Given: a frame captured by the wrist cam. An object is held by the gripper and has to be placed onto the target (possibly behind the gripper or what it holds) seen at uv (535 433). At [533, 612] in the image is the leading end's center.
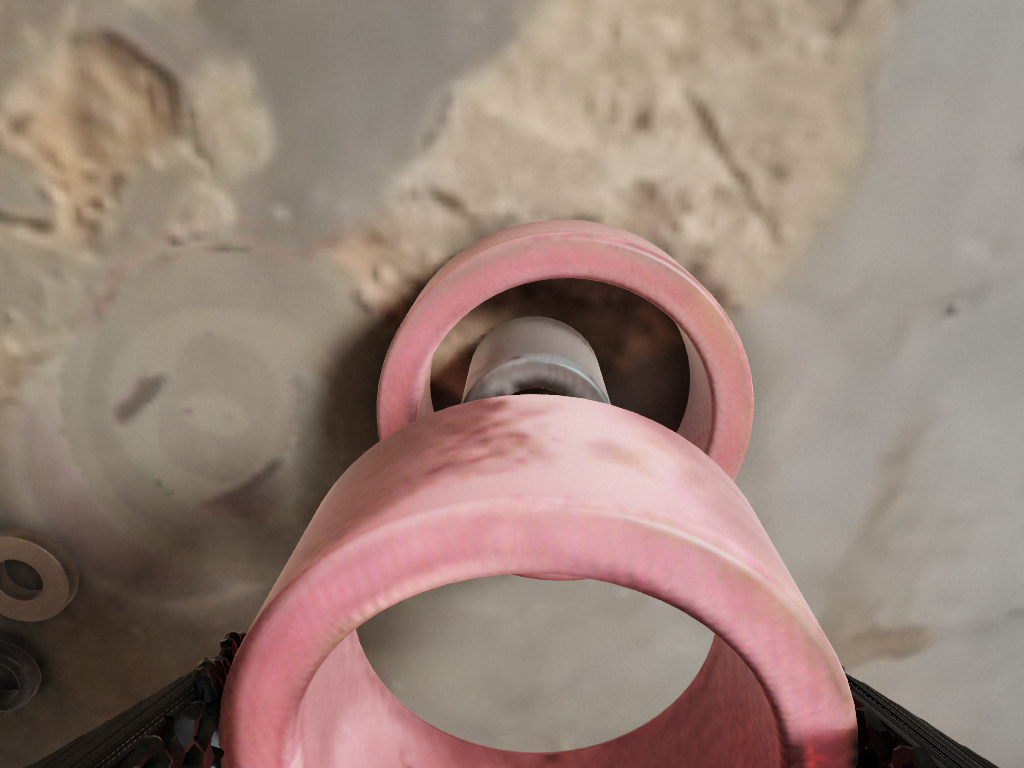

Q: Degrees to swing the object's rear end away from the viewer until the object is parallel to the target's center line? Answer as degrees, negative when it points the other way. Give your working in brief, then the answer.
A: If it were straight, the object would be seen about 39° from end-on
It's seen about 38° from end-on
Its rear end leans 39 - 38 = 1° toward the viewer, so its leading end points away from the viewer
So: 1

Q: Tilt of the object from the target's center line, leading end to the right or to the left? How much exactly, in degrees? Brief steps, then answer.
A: Leading end at [533, 612]
20 mm back along its center line: [533, 719]
If it were straight, that would be at [535, 720]
The difference has a component of 1.8 px to the left
At about 8.24 px/mm, that's 1.8 / 8.24 = 0.2 mm
Its rear end leans asin(0.2 / 20) = 1° that way, so its leading end points to the right
So: right, 1°

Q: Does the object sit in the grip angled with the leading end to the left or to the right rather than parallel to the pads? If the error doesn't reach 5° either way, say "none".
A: none

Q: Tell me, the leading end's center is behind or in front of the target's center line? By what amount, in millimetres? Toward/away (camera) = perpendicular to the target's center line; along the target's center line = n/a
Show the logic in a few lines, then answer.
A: Leading end at [533, 612], target at [535, 433]
Gap along the axis ≈ 28.1 mm
Pushed straight on, it lands at [532, 512]
Its miss has a component of 79.6 px away from the viewer
Scale that way ≈ 4.9 px/mm
Offset = 79.6 / 4.9 = 16.2 mm
So: behind, 16.2 mm

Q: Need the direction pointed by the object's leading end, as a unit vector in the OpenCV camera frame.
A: [0.03, -0.34, 0.94]

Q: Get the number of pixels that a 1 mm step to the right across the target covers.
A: 5.6

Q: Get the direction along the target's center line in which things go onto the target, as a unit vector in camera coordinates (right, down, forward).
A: [0.02, -0.35, 0.94]
